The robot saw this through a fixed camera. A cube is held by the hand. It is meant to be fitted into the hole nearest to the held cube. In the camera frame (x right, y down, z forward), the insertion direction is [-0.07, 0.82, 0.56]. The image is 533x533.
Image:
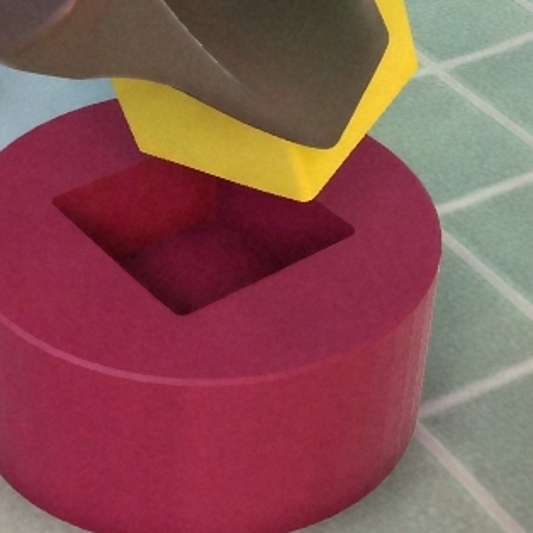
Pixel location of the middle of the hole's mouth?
(202,216)
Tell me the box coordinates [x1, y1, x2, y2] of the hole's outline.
[46, 129, 359, 319]
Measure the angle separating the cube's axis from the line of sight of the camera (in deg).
51.4
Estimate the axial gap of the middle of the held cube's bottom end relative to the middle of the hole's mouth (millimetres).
18
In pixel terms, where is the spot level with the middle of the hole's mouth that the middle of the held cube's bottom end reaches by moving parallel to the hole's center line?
(272,197)
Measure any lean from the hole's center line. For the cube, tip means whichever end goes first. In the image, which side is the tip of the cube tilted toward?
Right
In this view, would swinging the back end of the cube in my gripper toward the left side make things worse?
Yes
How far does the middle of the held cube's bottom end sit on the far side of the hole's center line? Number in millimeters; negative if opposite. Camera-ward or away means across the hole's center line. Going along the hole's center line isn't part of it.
6
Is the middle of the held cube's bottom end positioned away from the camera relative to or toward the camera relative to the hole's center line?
Away
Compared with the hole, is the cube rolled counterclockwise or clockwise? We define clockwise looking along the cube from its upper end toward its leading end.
Counterclockwise
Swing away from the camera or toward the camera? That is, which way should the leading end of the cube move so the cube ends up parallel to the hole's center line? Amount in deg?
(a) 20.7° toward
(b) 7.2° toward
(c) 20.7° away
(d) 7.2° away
b
